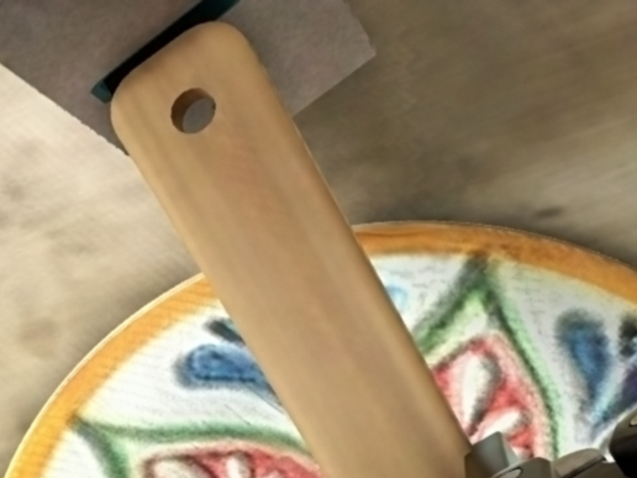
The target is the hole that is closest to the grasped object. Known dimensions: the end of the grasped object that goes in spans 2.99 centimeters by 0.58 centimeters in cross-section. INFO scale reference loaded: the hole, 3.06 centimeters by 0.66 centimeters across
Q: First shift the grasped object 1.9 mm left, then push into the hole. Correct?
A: Not yet. That move goes the wrong way. Swing the grasped object's tail end 6° towards the camera, pivoting on its leading end. Move the grasped object 1.9 mm right. Then push it straight in.
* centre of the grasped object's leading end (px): [164, 56]
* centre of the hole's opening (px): [168, 42]
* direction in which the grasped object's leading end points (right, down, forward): [-0.47, -0.85, 0.23]
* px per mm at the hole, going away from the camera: 3.4
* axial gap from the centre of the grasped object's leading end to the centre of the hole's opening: 2.1 mm
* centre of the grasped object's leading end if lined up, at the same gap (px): [173, 50]
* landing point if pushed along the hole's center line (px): [159, 47]
